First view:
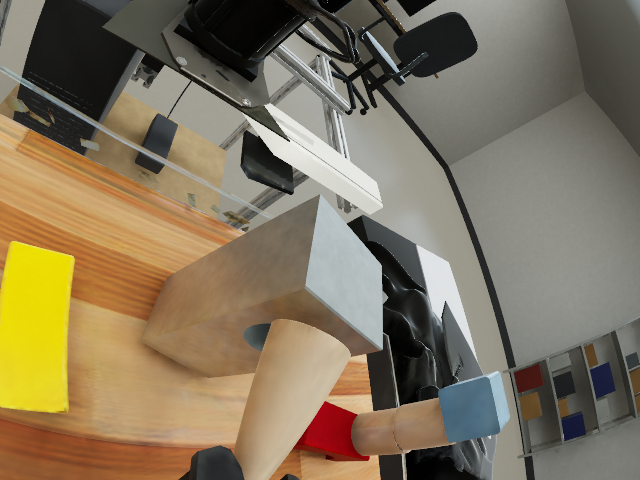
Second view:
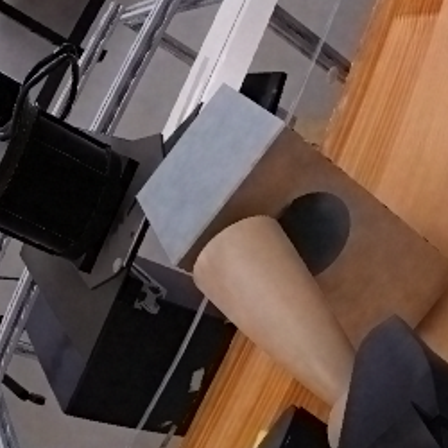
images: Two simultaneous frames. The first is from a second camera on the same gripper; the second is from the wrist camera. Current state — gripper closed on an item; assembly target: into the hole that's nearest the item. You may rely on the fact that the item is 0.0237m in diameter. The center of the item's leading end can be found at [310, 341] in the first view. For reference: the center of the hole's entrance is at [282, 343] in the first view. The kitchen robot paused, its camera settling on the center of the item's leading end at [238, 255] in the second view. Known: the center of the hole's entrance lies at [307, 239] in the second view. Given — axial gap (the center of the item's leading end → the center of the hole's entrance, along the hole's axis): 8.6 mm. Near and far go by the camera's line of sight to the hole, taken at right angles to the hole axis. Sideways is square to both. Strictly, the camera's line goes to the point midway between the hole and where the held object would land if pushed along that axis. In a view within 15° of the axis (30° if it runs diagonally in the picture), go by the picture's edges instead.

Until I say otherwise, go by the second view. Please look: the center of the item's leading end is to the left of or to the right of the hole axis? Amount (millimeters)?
15.2 mm left

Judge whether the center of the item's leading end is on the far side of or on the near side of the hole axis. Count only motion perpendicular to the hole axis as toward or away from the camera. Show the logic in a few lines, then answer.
The second view: leading end at [238, 255], hole at [307, 239]
The first view: leading end at [310, 341], hole at [282, 343]
Let g be the gap along the axis, d the offset away from the second view's camera, and s the offset to the right in the second view
s ≈ -15.2 mm
In the second view it looks -8.5 mm out along the axis: 0.7 g + 0.71 d + 0.06 s = -8.5
In the first view it looks 7.5 mm across the axis (right is positive): -0.83 d + 0.55 s = 7.5
Solving: g = 8.5 mm, d = -19.1 mm
=> near side

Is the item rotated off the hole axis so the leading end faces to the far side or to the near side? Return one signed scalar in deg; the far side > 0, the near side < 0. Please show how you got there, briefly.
If it were straight, the item would be seen about 41° from end-on
It's seen about 58° from end-on
Its tail end leans 58 - 41 = 17° to the far side, so its leading end points to the near side
=> -17
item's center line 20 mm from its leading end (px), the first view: [280, 406]
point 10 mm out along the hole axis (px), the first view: [277, 369]
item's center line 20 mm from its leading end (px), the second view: [288, 317]
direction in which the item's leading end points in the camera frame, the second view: [-0.51, -0.49, 0.70]
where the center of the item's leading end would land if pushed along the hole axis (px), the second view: [224, 237]
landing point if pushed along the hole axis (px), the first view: [313, 315]

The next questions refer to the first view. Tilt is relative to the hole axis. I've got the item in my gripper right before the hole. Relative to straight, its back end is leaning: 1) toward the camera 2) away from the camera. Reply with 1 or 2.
2

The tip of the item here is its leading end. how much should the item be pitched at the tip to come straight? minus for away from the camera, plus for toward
-8°
